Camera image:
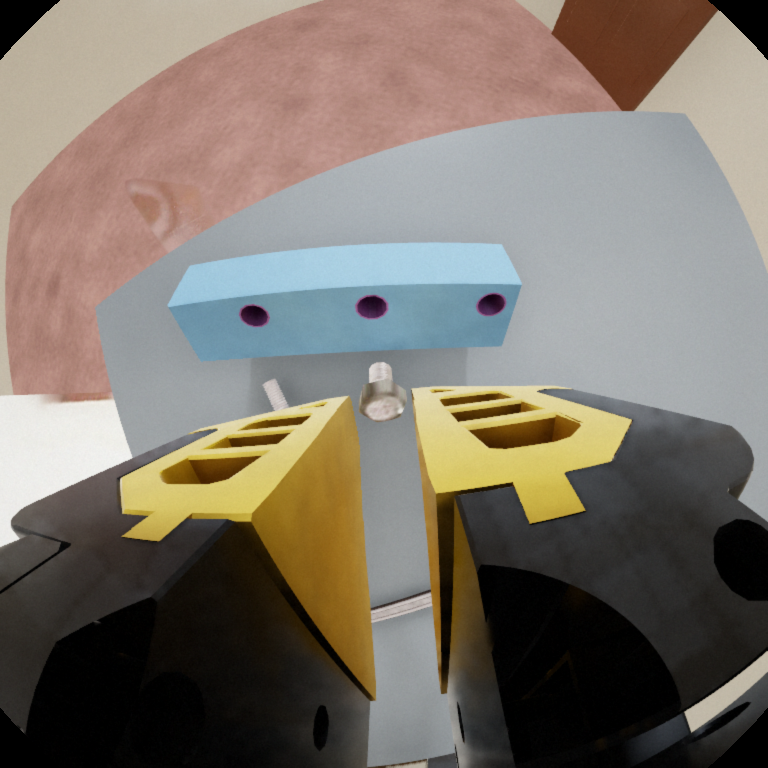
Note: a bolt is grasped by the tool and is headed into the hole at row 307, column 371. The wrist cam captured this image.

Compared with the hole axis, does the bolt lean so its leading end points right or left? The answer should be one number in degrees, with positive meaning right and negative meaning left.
-1
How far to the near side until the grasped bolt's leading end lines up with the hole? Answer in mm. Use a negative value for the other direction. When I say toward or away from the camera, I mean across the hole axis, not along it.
+17.8
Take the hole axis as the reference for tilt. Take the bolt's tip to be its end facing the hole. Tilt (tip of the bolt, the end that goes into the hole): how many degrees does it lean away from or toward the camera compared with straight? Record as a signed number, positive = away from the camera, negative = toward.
10°
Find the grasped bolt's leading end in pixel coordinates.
(380, 370)
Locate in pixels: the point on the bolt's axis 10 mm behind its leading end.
(382, 399)
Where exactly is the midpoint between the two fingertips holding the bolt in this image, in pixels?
(383, 410)
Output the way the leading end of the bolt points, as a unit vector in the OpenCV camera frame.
[-0.05, -0.69, 0.72]
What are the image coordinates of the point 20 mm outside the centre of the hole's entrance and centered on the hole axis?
(373, 378)
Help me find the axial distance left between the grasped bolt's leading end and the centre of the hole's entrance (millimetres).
4.6 mm
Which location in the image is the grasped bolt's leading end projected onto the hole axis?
(372, 321)
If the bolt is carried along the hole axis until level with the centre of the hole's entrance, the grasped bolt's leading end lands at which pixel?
(379, 357)
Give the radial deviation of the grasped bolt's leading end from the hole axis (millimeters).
17.8 mm
